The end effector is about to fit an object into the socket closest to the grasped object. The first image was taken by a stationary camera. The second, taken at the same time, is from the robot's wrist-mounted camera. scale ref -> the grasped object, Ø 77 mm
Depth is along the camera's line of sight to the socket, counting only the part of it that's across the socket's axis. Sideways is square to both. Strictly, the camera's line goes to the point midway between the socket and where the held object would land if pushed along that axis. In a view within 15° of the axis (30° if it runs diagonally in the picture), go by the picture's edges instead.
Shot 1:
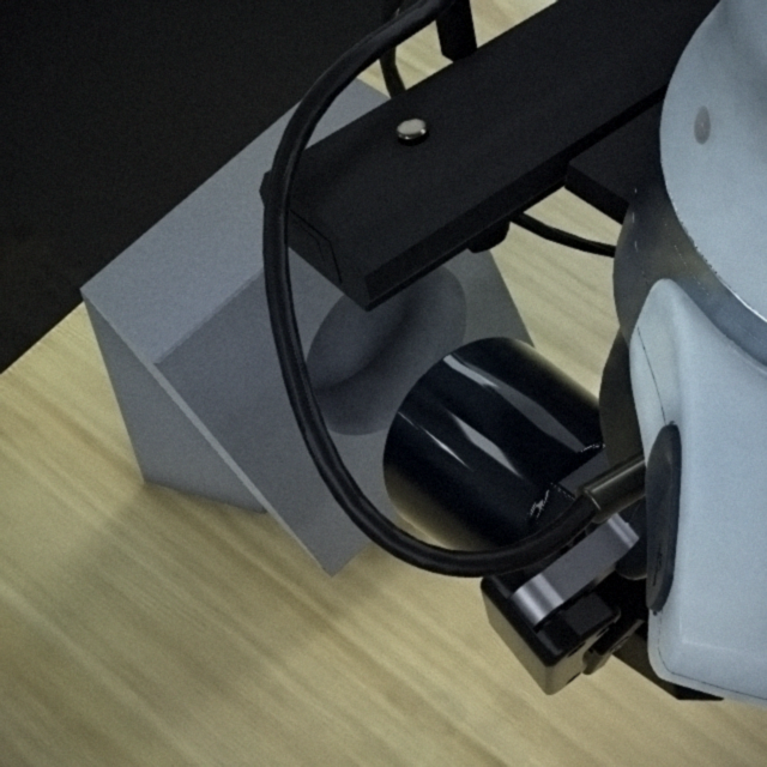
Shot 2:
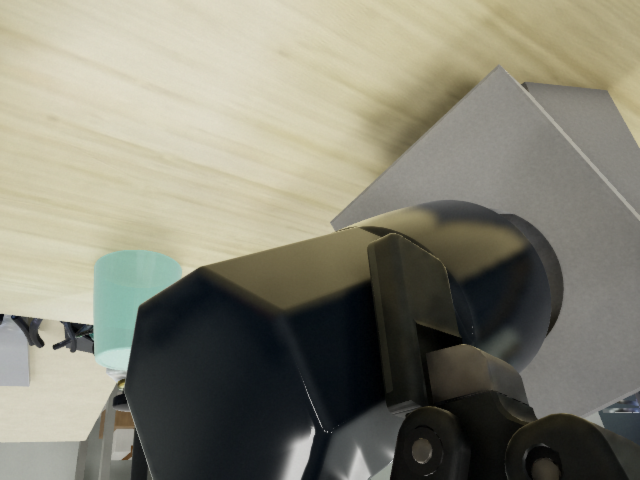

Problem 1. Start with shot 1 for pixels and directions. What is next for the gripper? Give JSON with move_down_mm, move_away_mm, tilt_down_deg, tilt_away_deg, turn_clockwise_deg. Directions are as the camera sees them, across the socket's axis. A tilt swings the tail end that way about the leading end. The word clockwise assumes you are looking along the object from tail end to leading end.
{"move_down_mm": -5.2, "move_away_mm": 8.9, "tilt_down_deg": 3, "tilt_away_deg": 7, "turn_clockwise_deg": 0}
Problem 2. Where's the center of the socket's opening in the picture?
(388, 349)
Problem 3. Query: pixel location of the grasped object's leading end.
(470, 435)
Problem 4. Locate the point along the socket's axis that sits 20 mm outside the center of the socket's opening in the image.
(418, 374)
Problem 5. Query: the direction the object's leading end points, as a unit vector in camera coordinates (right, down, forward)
[-0.55, -0.40, 0.73]
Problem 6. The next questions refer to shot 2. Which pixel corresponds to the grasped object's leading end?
(448, 295)
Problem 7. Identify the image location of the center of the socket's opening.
(480, 284)
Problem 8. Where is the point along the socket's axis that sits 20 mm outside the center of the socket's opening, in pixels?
(465, 286)
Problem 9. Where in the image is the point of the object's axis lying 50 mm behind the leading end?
(393, 321)
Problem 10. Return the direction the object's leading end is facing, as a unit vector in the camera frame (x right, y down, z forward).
[0.56, -0.07, 0.83]
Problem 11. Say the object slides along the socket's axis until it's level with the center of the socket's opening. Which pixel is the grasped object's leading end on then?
(500, 289)
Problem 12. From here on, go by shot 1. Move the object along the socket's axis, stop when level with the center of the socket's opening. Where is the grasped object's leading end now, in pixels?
(368, 350)
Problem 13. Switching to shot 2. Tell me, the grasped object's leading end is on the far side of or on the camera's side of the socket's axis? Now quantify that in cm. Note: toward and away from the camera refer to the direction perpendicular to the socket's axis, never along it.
camera's side, 0.97 cm
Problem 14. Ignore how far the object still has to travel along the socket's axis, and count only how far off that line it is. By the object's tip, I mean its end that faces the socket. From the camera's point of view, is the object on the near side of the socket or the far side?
The near side.
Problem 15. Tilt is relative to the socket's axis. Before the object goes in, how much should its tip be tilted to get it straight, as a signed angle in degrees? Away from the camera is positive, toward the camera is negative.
-2°
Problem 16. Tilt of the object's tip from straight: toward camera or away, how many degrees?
Away, 2°
